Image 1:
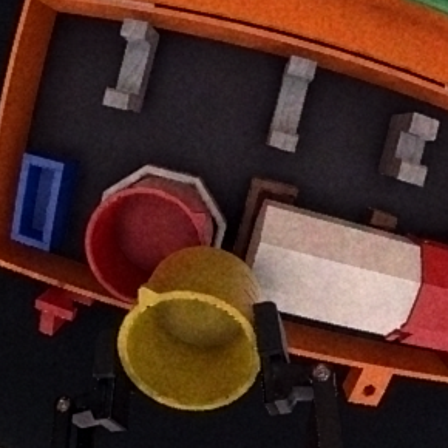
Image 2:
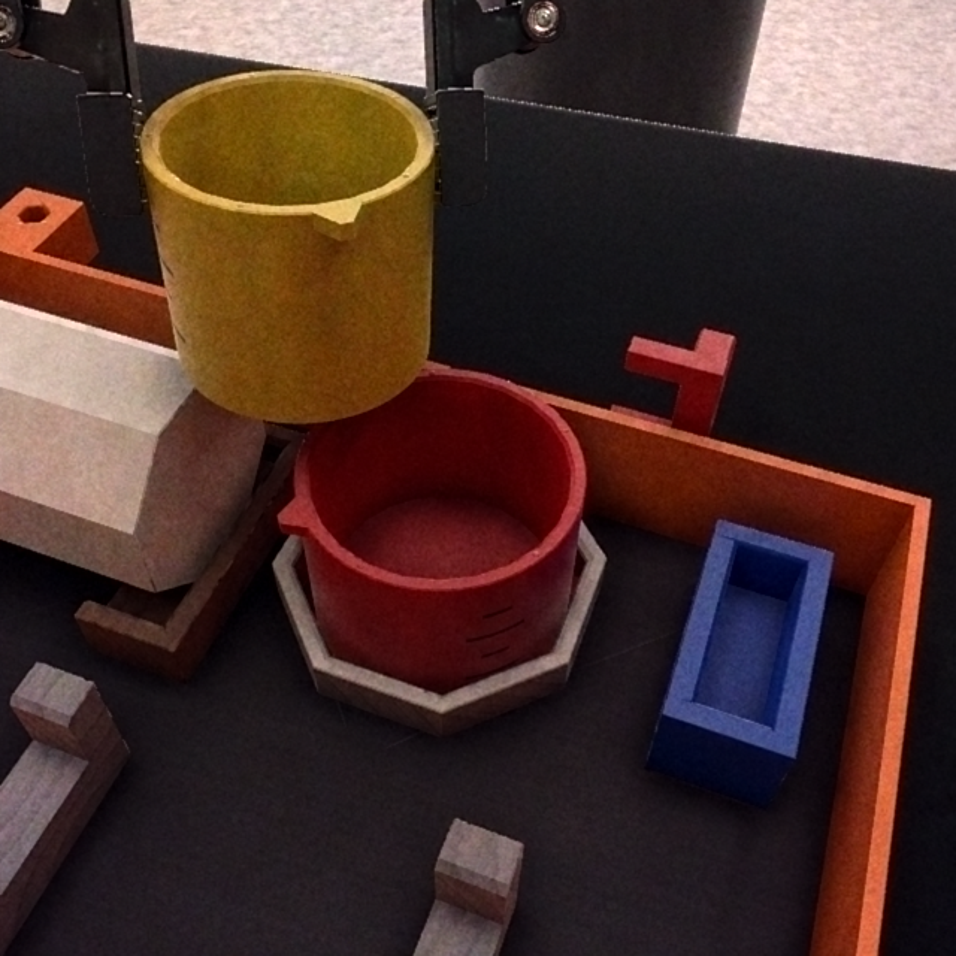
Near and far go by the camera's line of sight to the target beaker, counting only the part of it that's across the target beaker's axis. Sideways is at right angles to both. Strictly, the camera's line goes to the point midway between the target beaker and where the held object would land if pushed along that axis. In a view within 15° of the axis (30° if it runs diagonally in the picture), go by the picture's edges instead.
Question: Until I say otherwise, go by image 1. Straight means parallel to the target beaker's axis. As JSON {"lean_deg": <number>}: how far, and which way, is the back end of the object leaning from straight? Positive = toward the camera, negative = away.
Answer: {"lean_deg": -4.4}

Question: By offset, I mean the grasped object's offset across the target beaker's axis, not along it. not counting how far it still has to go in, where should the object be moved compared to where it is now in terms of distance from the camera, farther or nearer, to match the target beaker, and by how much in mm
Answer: nearer, 2.8 mm

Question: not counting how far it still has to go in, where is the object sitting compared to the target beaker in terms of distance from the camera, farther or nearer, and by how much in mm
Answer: farther, 2.8 mm

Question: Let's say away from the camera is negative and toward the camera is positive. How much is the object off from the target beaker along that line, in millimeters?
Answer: -2.8 mm

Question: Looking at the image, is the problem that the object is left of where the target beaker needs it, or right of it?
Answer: It's right of it.

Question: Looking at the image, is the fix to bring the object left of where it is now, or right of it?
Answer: The fix is to bring it left.
